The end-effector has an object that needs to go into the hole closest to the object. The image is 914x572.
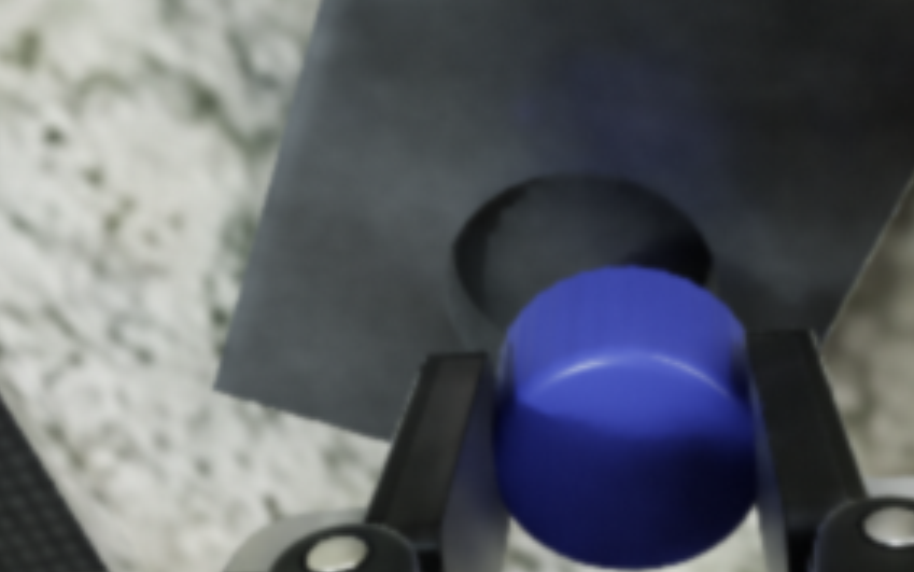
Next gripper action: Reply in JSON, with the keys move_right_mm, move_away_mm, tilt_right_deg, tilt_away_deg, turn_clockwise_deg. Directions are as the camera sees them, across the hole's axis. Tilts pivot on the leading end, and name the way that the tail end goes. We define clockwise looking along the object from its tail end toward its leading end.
{"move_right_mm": -5.9, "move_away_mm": -1.9, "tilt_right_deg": 0, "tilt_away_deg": 2, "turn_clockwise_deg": 0}

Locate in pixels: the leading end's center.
x=626, y=378

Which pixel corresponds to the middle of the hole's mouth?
x=580, y=292

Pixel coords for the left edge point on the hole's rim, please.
x=443, y=289

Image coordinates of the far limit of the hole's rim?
x=579, y=402

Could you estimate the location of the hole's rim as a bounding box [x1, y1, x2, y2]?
[444, 172, 717, 401]

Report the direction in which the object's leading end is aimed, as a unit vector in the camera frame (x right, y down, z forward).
[0.06, -0.40, 0.92]

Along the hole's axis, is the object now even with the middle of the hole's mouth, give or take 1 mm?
no

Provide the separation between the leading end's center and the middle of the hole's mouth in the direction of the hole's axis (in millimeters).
15.2

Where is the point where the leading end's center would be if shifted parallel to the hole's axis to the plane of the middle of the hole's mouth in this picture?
x=625, y=305

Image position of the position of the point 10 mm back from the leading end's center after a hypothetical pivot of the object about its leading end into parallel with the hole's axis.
x=627, y=434
